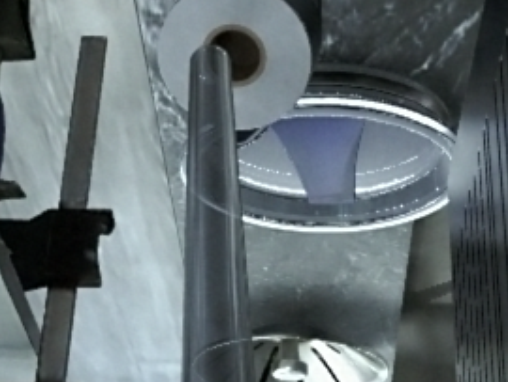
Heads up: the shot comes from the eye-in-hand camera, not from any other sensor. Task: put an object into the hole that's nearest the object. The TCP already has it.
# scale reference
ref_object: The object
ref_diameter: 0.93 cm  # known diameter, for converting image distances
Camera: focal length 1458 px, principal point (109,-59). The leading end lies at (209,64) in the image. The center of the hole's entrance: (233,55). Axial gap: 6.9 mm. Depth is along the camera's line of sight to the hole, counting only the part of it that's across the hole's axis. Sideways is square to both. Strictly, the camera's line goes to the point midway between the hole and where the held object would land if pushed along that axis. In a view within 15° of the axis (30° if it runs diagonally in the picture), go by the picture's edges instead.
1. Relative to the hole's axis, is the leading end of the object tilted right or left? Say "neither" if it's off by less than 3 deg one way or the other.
left
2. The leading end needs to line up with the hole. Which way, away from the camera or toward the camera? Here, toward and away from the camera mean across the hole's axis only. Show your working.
Leading end at (209,64), hole at (233,55)
Gap along the axis ≈ 6.9 mm
Pushed straight in, it lands at (215,55)
Its miss has a component of 8.9 px away from the camera
Scale that way ≈ 4.09 px/mm
Offset = 8.9 / 4.09 = 2.2 mm
=> toward
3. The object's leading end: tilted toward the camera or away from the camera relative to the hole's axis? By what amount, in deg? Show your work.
Leading end at (209,64)
50 mm back along its center line: (211,132)
If it were straight, that would be at (161,142)
The difference has a component of 31.7 px toward the camera
At about 4.78 px/mm, that's 31.7 / 4.78 = 6.6 mm
Its tail end leans asin(6.6 / 50) = 8° that way, so its leading end points away from the camera
=> 8 deg away
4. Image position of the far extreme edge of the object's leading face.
(199,81)
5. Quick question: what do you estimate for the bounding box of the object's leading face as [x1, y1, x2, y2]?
[189, 44, 230, 84]
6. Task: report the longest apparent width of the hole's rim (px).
55
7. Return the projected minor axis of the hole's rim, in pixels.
51
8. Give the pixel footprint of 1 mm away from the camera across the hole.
4.1
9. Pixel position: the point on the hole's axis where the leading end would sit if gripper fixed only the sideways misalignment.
(228,64)
